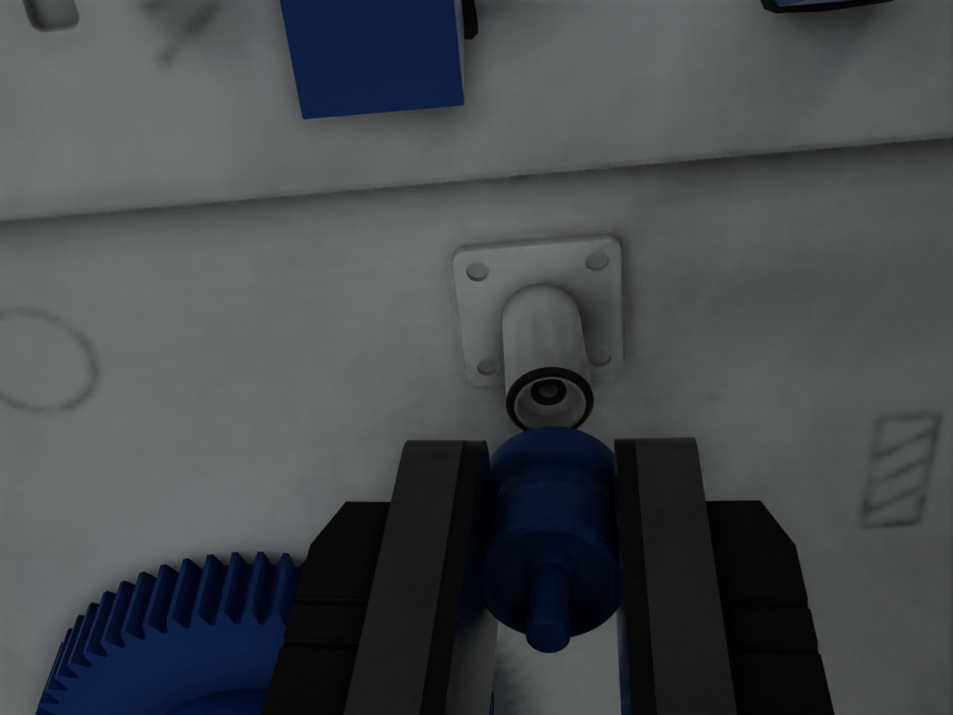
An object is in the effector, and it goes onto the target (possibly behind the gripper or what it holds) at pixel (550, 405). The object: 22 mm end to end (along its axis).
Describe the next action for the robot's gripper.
Tilt the object's rear end 4 deg to the right and 10 deg away from the viewer, pivoting on its leading end. Shift the object 5.7 mm toward the viewer. Then push it straight on.
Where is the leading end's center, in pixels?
[554, 486]
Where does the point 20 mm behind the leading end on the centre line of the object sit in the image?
[548, 624]
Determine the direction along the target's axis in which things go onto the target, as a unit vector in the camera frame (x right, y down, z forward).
[-0.01, -0.59, 0.81]
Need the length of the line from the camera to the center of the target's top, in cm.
10.5 cm
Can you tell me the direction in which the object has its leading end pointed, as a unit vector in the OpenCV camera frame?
[0.09, -0.44, 0.89]
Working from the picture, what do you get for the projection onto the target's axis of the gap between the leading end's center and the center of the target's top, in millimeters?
5.1 mm
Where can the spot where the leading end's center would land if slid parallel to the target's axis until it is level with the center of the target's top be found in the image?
[550, 451]
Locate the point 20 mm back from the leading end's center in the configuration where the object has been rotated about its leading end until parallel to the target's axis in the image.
[571, 656]
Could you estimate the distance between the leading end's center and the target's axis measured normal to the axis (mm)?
5.7 mm
